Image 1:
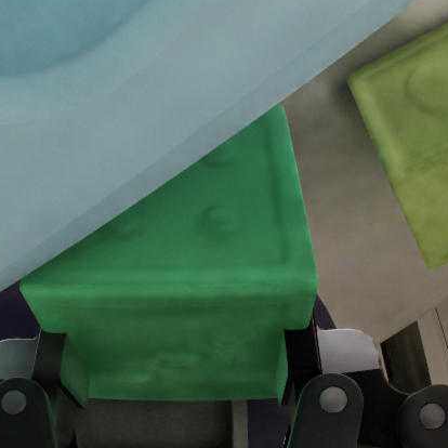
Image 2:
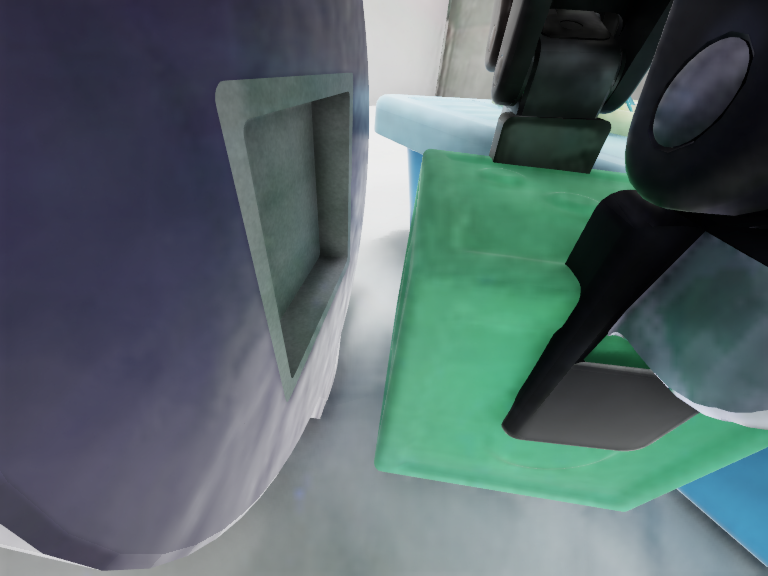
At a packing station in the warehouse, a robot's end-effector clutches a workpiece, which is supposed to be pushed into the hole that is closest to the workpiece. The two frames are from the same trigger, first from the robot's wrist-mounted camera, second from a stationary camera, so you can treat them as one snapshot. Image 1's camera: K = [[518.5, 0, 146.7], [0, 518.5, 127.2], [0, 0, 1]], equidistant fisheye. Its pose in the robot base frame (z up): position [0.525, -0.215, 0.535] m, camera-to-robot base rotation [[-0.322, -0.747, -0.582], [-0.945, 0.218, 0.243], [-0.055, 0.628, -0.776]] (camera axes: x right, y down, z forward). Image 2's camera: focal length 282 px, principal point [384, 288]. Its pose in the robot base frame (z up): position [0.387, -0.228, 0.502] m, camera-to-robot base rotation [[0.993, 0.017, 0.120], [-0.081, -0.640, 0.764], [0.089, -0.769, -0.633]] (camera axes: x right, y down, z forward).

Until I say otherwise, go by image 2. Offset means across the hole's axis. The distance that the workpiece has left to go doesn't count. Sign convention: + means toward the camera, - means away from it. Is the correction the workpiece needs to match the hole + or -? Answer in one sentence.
The correction is -.
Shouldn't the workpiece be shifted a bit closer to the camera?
No
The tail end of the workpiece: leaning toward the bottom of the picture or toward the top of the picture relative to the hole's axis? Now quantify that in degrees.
0°
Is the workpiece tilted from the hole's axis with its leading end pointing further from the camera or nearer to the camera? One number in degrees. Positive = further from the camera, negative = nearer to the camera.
-1
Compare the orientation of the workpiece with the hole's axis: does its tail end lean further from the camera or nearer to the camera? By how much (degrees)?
1° further
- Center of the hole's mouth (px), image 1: [142, 370]
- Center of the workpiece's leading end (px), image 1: [188, 316]
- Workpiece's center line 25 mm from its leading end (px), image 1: [183, 265]
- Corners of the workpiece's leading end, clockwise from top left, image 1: [106, 244], [275, 240], [291, 399], [82, 399]
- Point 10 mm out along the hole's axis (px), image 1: [139, 356]
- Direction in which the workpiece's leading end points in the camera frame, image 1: [0.11, 0.78, 0.61]
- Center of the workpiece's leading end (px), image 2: [399, 298]
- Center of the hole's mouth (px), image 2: [322, 227]
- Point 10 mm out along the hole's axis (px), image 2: [359, 232]
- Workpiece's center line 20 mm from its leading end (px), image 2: [485, 312]
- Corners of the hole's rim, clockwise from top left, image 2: [240, 120], [349, 91], [347, 259], [291, 381]
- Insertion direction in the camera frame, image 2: [-0.99, -0.16, 0.06]
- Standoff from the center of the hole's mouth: 22.9 mm
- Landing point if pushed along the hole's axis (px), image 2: [303, 282]
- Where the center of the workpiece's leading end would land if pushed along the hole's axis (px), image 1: [191, 351]
